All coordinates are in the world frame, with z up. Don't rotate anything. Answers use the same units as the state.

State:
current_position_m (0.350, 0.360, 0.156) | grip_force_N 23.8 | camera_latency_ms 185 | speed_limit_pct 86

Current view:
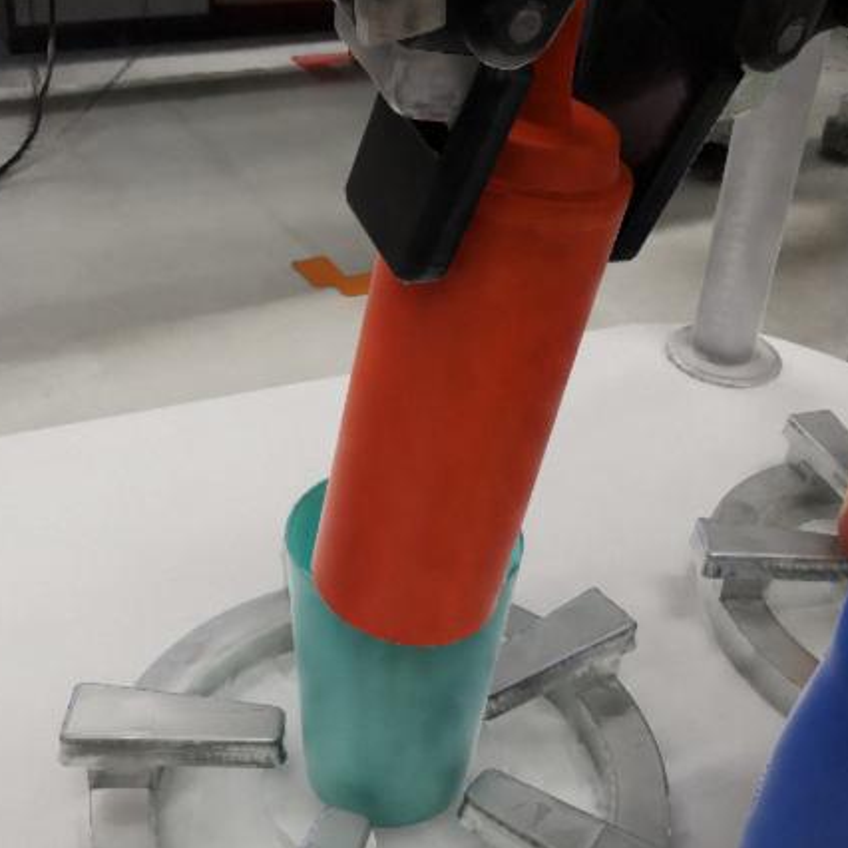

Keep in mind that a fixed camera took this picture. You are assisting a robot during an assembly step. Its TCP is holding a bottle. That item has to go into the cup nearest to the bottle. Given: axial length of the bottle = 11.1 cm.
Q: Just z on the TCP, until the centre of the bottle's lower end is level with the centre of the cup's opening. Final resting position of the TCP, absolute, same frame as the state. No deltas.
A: (0.350, 0.360, 0.150)
